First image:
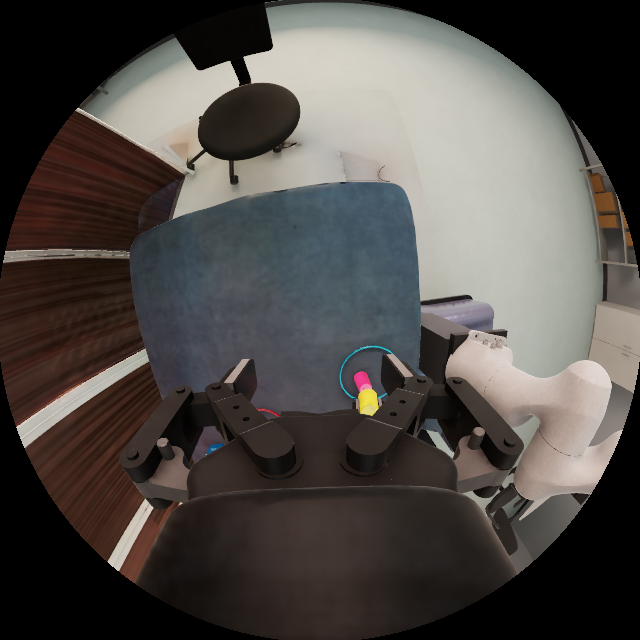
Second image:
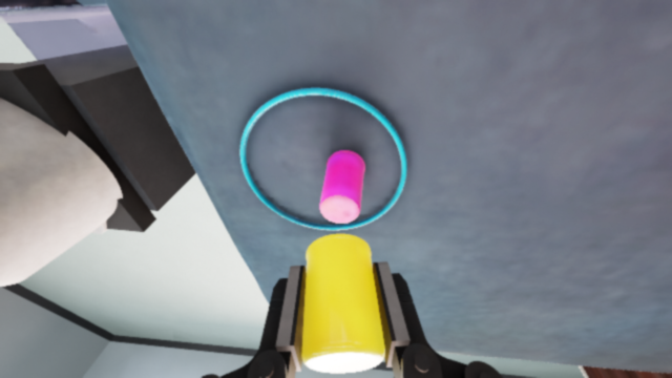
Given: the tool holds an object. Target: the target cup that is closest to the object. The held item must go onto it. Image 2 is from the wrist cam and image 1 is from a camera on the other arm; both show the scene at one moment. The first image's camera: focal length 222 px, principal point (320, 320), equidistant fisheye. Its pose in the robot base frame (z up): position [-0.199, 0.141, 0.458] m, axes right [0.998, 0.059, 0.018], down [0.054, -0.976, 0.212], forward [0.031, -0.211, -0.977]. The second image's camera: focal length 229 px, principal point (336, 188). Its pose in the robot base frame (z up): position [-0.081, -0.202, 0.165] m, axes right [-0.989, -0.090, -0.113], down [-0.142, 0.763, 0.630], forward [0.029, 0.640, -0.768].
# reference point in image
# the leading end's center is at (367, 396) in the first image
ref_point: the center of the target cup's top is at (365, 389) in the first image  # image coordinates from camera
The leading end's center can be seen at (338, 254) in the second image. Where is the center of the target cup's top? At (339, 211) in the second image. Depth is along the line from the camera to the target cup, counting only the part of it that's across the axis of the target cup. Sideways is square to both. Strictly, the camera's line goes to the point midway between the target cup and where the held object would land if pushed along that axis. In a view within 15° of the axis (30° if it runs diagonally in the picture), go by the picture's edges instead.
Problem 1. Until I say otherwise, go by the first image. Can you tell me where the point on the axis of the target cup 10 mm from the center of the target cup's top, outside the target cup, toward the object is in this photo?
(366, 391)

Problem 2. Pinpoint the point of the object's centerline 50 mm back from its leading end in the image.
(369, 411)

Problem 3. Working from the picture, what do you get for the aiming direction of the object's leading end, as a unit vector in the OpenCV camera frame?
[0.13, -0.22, 0.97]

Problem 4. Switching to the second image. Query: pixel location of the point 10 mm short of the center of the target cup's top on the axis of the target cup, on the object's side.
(337, 221)

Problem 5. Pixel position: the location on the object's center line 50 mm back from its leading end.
(344, 359)

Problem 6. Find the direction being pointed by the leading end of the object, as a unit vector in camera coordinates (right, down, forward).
[-0.04, -0.63, 0.77]

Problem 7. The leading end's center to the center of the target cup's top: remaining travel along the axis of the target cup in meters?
0.033 m

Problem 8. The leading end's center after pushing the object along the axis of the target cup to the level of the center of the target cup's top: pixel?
(343, 213)

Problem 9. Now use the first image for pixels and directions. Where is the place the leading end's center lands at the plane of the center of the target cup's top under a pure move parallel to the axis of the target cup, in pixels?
(364, 388)

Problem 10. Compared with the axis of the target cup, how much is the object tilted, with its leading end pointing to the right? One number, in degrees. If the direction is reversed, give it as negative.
8

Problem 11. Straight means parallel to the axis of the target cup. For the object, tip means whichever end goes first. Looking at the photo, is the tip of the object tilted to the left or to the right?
To the right.

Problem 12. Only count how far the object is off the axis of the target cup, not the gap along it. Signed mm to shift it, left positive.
-2 mm

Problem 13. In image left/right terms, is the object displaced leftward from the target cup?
Yes

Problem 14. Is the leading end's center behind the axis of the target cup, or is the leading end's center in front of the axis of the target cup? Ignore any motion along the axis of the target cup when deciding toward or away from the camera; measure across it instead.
In front

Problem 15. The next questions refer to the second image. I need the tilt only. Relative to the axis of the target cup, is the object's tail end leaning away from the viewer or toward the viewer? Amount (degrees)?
Toward, 1 degree

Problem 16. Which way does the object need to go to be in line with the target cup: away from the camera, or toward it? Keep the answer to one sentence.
It needs to go toward the camera.

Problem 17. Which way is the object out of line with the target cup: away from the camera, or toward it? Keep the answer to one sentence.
It is out of line away from the camera.
